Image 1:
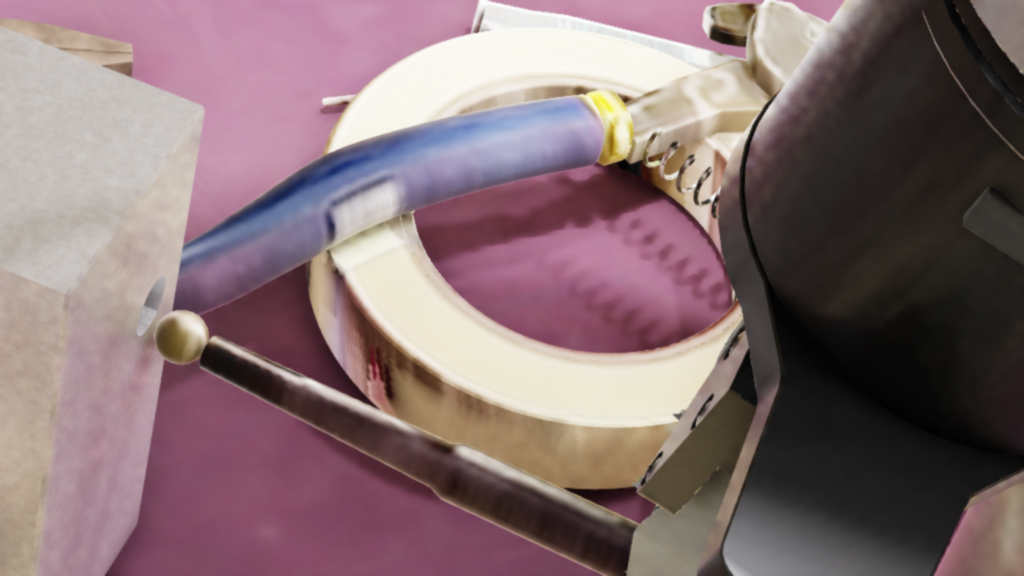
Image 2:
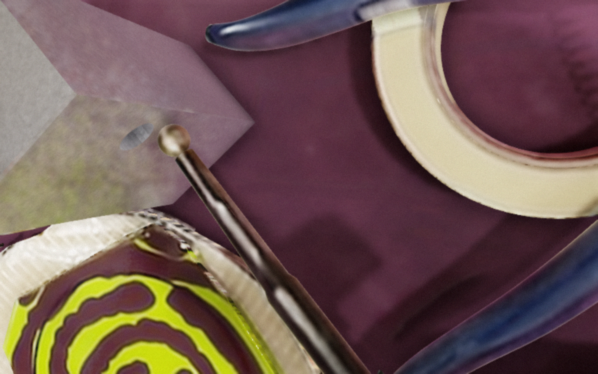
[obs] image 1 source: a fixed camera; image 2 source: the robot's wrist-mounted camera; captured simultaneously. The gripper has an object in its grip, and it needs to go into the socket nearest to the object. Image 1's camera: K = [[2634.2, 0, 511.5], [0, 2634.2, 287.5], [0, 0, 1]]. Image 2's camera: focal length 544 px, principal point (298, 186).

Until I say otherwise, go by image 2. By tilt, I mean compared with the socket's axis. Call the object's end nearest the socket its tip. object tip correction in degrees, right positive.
-2
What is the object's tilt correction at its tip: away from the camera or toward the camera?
The tip needs 3° away from the camera.
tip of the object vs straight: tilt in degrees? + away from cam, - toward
-3°
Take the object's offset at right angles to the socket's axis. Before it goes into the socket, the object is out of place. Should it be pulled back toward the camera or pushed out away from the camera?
Pulled back
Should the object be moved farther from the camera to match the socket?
No
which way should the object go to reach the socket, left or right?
left
